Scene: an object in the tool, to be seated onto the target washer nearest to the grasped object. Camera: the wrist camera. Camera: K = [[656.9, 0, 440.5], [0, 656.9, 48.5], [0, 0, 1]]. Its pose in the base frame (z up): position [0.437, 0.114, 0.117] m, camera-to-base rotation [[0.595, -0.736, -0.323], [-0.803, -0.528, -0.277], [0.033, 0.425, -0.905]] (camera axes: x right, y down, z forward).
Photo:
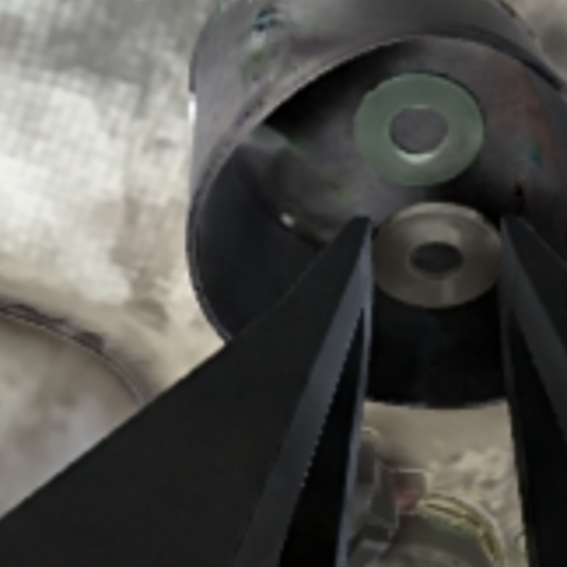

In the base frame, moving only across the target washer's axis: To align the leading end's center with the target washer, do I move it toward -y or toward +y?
+y
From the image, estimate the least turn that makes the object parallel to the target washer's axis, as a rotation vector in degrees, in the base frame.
[-2, 5, 0]
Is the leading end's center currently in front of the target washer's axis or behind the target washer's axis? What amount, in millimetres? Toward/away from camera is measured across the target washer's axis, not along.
Behind, 9.6 mm
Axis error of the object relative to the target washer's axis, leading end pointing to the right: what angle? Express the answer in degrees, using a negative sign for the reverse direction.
1
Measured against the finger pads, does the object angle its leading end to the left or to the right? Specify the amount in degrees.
Hard to tell from this view: somewhere between 58 degrees left and 12 degrees right. I'd look again from closer, or from another side.
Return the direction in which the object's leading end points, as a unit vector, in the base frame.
[0.08, 0.04, -1.00]
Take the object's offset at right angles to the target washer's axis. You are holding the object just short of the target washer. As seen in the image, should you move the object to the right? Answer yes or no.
No
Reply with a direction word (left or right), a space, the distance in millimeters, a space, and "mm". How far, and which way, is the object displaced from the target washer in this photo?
right 2.3 mm
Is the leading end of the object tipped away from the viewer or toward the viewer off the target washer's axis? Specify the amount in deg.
Toward, 5 degrees
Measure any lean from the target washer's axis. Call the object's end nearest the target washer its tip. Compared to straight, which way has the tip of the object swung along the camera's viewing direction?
Toward the camera
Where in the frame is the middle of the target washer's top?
(420, 132)
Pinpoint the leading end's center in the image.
(435, 252)
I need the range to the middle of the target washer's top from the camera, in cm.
13.2 cm
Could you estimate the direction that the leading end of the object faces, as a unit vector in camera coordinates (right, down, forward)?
[-0.02, -0.51, 0.86]
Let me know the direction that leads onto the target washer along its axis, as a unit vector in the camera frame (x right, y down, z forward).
[-0.03, -0.42, 0.90]
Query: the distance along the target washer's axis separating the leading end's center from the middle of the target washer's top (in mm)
23.5 mm
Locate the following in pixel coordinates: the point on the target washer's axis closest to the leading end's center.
(420, 208)
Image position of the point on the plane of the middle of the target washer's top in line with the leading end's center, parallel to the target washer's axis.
(432, 172)
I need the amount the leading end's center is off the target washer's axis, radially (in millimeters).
9.9 mm
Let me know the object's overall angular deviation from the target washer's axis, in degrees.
5 degrees
